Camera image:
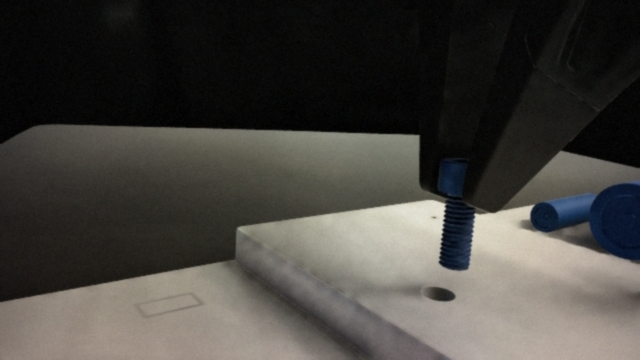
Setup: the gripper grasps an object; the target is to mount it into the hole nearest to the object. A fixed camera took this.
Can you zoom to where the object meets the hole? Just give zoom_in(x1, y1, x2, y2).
zoom_in(360, 140, 580, 360)
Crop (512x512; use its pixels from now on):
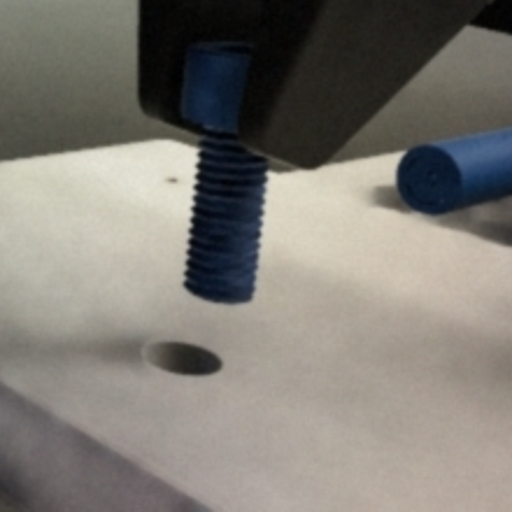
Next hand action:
Shift the object 3.1 mm to the left and 2.2 mm toward the viewer. Then slide it straight in.
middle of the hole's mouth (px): (181, 357)
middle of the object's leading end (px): (218, 292)
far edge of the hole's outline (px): (184, 342)
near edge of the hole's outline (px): (179, 373)
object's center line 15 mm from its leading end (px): (232, 167)
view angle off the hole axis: 67 degrees
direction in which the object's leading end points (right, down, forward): [-0.05, 0.98, 0.19]
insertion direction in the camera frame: [-0.07, 0.98, 0.21]
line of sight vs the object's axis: 71 degrees
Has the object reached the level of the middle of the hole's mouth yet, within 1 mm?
no
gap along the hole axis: 7.8 mm
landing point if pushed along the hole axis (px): (210, 354)
